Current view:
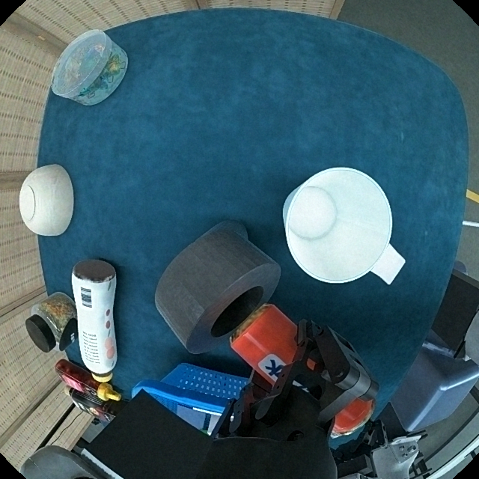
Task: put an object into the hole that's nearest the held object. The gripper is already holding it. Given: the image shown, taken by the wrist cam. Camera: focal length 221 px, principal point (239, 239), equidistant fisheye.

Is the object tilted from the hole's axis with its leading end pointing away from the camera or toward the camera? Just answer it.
Toward

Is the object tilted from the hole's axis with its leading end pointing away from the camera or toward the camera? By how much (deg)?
13.0° toward

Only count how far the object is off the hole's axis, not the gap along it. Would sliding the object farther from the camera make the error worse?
Yes

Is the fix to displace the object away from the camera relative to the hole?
No
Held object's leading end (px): (247, 320)
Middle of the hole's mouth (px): (238, 313)
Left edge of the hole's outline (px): (213, 337)
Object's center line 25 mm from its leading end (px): (267, 339)
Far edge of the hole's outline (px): (245, 319)
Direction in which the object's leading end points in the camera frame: [-0.70, -0.64, 0.30]
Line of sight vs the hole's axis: 72.4°
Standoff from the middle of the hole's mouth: 5.1 mm
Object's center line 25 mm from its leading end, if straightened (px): (266, 339)
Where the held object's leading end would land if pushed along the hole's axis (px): (243, 317)
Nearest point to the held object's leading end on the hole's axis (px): (242, 317)
